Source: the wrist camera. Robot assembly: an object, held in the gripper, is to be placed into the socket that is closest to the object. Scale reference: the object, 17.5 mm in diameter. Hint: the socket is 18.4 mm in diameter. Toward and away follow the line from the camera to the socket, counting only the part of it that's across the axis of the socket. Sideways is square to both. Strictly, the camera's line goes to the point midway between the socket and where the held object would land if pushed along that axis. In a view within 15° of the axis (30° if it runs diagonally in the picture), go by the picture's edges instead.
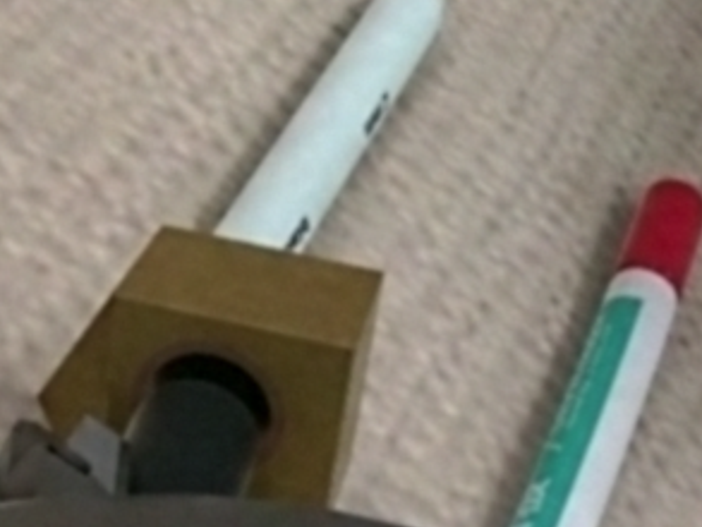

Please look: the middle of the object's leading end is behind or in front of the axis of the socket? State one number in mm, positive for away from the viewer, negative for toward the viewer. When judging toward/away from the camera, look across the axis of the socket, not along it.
0.3
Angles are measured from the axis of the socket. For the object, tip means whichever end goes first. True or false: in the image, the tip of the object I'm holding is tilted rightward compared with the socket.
False
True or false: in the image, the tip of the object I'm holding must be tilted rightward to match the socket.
True
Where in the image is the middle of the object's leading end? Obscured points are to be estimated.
(197, 431)
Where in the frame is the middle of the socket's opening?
(207, 410)
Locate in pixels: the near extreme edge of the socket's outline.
(233, 361)
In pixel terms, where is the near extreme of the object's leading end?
(222, 383)
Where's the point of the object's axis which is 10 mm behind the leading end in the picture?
(181, 471)
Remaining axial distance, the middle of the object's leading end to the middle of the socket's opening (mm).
5.0 mm
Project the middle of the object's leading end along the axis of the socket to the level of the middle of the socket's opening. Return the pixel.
(207, 412)
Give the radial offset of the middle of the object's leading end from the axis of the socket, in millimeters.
0.3 mm
